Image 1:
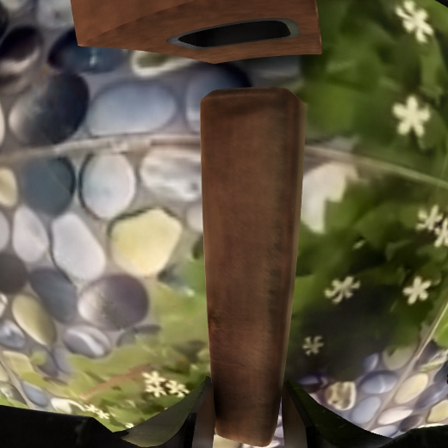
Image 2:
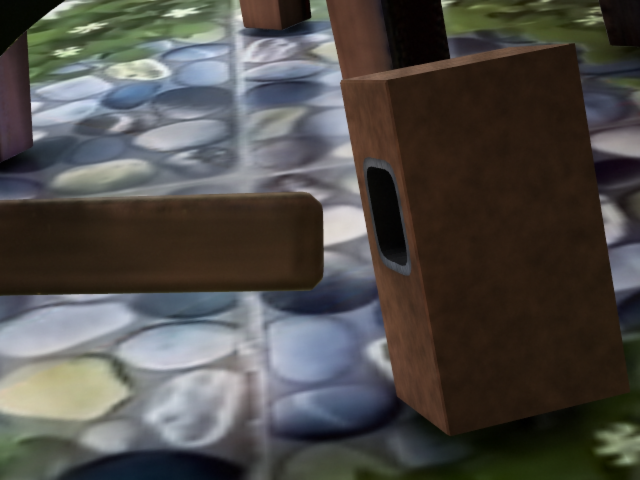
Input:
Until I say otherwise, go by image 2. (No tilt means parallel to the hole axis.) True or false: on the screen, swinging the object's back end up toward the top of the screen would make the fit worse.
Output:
True
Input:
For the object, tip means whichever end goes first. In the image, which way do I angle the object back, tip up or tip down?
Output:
Tip up
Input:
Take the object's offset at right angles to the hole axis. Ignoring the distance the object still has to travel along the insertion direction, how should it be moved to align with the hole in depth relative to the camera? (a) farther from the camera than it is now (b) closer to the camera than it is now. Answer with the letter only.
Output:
a
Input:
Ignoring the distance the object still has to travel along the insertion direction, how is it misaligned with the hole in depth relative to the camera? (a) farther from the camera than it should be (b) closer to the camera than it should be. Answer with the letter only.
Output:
b
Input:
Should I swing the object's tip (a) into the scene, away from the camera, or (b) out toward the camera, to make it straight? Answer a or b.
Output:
a
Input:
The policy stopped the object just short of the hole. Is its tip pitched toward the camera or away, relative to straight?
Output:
Its tip is pitched toward the camera.
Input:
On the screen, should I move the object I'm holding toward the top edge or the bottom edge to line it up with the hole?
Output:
top
